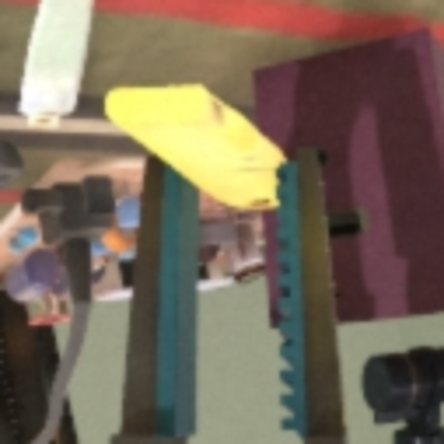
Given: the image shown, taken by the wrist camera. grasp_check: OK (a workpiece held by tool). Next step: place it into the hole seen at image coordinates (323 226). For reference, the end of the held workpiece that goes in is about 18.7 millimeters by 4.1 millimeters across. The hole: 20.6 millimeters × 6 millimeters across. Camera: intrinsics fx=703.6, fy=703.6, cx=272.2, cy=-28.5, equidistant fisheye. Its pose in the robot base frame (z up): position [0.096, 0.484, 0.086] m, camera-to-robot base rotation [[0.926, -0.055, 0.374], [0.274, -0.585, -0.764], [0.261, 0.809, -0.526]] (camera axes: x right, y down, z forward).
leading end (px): (269, 200)
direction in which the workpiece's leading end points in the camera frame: [0.15, 0.44, 0.88]
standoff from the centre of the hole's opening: 2.0 cm
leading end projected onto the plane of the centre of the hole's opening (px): (302, 207)
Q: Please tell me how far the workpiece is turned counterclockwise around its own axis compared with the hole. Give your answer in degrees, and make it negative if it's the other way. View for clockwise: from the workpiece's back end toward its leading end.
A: -0.7
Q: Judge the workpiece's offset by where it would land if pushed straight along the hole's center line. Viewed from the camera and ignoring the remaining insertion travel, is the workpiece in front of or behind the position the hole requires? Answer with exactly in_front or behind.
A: behind
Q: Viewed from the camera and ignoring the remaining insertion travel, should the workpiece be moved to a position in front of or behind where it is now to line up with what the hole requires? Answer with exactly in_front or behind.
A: in_front
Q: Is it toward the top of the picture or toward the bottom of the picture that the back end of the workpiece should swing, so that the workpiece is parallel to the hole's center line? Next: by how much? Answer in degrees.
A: down, 5.2 deg
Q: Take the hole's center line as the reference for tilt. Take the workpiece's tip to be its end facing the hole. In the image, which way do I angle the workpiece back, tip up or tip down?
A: Tip up
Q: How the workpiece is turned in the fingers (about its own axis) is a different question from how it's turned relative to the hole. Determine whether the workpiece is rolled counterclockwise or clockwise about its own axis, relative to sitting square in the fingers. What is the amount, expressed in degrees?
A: counterclockwise, 1.1 deg
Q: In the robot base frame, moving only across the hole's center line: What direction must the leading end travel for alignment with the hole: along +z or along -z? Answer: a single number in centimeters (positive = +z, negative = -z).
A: 0.7
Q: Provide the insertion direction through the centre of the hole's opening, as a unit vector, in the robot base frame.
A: [0.69, -0.72, 0.00]
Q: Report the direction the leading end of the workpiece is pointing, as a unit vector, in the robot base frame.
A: [0.45, -0.89, -0.07]
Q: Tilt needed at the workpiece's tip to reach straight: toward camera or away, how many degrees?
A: Toward, 16.7°
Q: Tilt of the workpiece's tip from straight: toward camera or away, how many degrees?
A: Away, 16.7°
